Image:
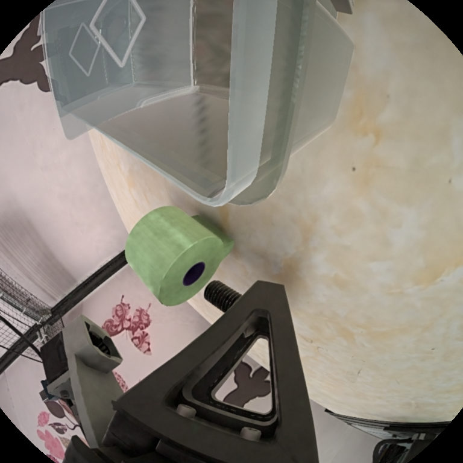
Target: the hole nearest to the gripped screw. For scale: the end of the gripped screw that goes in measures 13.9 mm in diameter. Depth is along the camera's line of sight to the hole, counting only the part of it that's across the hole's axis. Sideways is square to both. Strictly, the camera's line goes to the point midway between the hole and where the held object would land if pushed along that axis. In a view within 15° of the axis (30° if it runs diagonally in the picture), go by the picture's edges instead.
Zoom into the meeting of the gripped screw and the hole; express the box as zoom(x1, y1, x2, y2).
zoom(150, 240, 270, 360)
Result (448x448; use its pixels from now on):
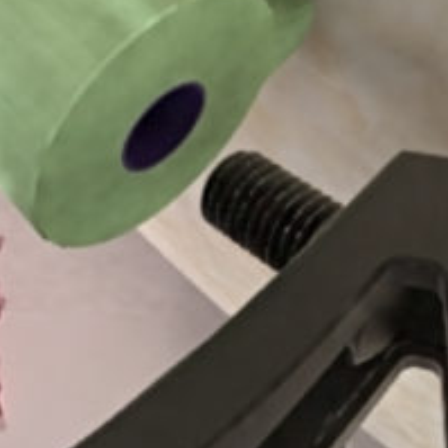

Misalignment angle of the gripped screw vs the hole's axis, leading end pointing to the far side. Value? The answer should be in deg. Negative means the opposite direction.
12.8

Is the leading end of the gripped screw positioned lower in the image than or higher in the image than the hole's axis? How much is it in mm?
0 mm

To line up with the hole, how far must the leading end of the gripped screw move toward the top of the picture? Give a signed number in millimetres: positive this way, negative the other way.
0

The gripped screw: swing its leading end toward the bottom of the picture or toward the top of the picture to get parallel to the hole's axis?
Up

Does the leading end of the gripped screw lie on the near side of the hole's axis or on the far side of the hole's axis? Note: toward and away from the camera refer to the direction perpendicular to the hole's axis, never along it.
Far side

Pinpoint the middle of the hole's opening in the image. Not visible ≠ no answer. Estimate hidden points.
(165, 127)

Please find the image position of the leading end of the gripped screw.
(226, 185)

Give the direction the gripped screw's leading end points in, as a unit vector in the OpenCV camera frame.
[-0.76, -0.33, 0.57]

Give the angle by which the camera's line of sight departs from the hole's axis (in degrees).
64.8°

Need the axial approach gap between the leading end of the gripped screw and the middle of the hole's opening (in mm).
12 mm

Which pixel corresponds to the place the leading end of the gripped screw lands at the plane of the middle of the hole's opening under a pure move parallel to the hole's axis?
(172, 138)
